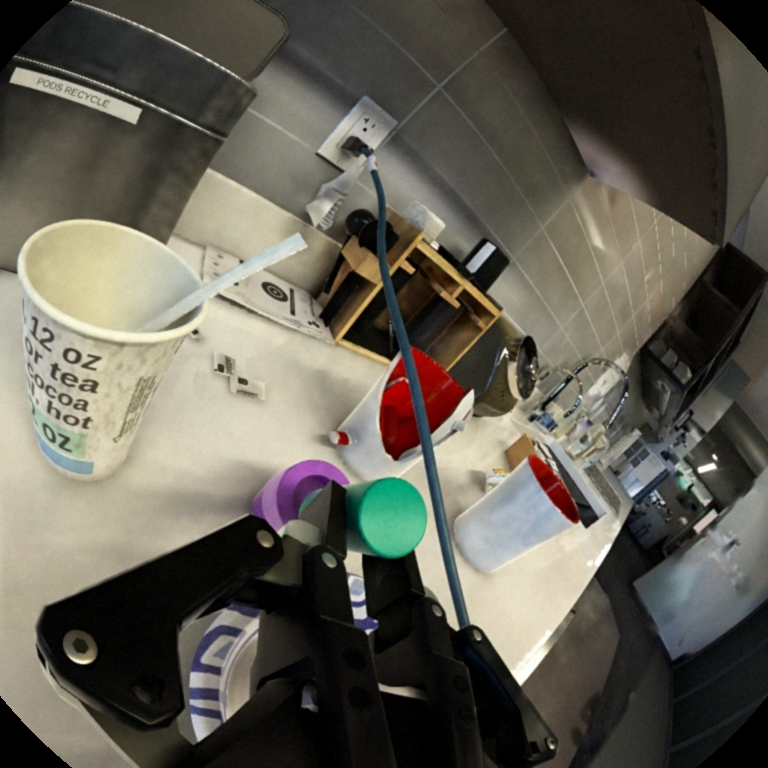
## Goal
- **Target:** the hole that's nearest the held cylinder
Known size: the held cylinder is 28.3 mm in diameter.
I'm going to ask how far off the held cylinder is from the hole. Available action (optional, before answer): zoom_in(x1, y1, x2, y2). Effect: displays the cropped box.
zoom_in(270, 440, 450, 620)
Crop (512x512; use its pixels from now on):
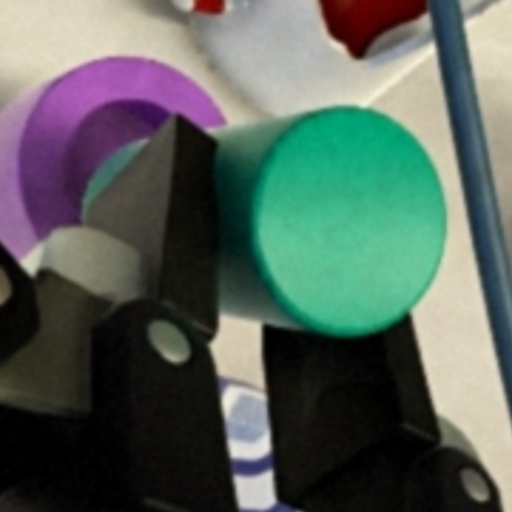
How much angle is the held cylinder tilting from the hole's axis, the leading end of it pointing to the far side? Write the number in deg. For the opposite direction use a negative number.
0
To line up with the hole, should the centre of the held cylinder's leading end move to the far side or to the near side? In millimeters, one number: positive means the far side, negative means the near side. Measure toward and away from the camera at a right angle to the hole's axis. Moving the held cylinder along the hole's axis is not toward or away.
5
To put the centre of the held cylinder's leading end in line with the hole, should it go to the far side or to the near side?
Far side
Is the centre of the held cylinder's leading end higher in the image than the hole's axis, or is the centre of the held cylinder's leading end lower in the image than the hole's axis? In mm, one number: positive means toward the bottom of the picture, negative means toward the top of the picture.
9
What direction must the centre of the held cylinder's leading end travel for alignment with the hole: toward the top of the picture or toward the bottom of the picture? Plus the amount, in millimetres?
Up, 9 mm
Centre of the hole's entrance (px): (134, 173)
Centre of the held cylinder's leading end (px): (158, 219)
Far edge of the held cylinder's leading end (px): (231, 211)
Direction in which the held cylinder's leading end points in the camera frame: [-0.53, 0.33, 0.78]
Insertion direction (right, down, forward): [-0.53, 0.35, 0.77]
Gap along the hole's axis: 21 mm
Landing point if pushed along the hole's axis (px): (116, 219)
